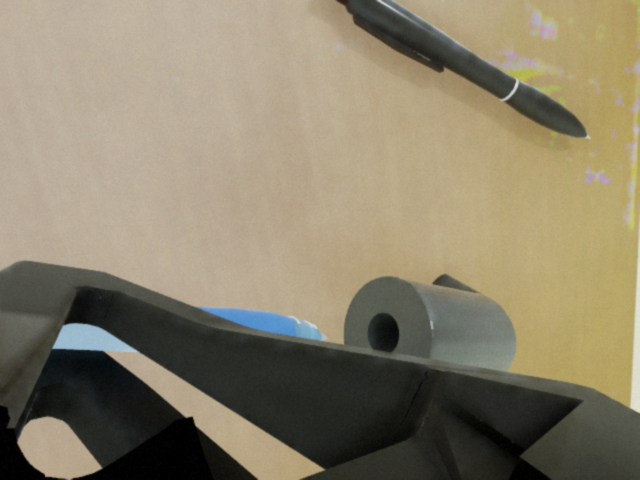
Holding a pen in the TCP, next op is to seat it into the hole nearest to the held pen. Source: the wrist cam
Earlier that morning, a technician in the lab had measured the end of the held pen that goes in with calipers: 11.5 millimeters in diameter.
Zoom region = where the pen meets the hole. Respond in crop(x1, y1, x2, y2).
crop(270, 260, 430, 420)
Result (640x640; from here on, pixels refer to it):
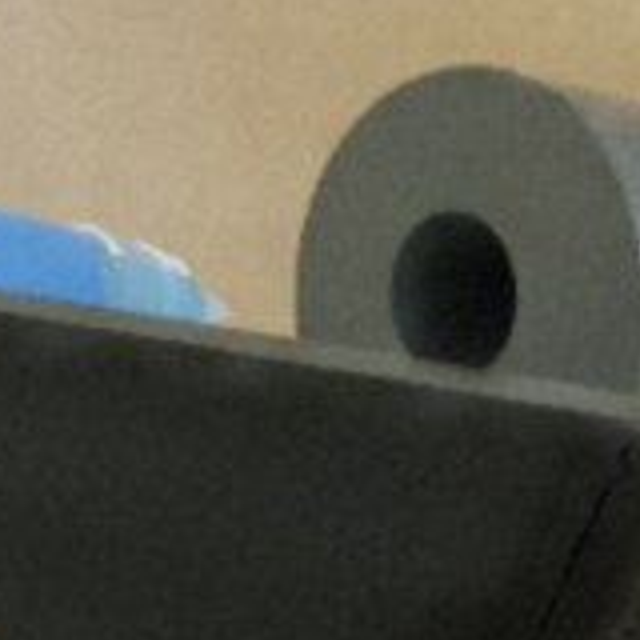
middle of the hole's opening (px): [451, 294]

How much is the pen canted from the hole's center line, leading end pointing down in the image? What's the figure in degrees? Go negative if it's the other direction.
+1
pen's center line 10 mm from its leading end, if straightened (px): [119, 306]
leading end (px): [225, 310]

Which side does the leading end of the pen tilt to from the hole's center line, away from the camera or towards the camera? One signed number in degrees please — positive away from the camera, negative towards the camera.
+10

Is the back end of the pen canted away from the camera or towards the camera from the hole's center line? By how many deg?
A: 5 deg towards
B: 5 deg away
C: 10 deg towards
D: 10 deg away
C
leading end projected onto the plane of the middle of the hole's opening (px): [394, 317]

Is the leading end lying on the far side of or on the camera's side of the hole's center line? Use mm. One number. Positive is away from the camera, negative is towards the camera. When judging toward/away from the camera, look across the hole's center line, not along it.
+6.1
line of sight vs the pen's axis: 38 deg
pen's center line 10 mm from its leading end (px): [136, 305]
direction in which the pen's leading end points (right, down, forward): [0.63, 0.22, 0.74]
